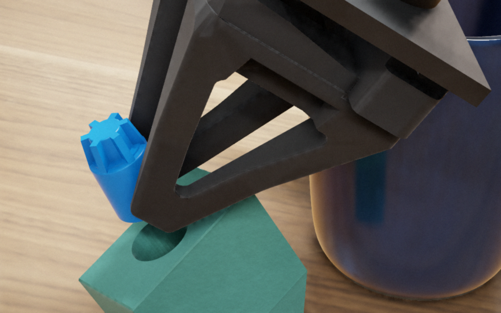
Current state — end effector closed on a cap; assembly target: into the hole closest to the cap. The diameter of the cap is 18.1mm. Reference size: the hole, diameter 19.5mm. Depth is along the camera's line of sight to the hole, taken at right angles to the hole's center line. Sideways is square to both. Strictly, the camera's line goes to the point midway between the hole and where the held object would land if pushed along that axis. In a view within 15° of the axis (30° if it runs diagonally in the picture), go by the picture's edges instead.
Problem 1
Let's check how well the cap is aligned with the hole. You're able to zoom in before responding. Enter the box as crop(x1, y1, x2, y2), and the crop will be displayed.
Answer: crop(40, 70, 250, 280)
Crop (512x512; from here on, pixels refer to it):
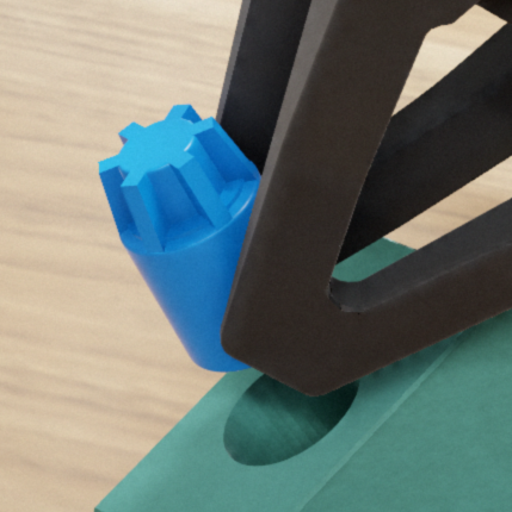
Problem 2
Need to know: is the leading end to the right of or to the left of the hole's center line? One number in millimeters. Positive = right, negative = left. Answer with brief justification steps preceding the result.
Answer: Leading end at (255, 323), hole at (291, 406)
Gap along the axis ≈ 12.9 mm
Pushed straight in, it lands at (309, 394)
Its miss has a component of 21.2 px right
Scale that way ≈ 8.14 px/mm
Offset = 21.2 / 8.14 = 2.6 mm
Final answer: 2.6
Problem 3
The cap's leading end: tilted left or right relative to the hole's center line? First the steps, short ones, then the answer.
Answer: Leading end at (255, 323)
20 mm back along its center line: (186, 199)
If it were straight, that would be at (168, 208)
The difference has a component of 19.3 px right
At about 8.48 px/mm, that's 19.3 / 8.48 = 2.3 mm
Its rear end leans asin(2.3 / 20) = 7° that way, so its leading end points left
Final answer: Left
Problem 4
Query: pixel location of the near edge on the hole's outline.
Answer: (318, 441)
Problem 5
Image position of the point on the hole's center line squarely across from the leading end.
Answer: (237, 335)
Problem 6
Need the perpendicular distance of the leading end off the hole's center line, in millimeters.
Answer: 2.6
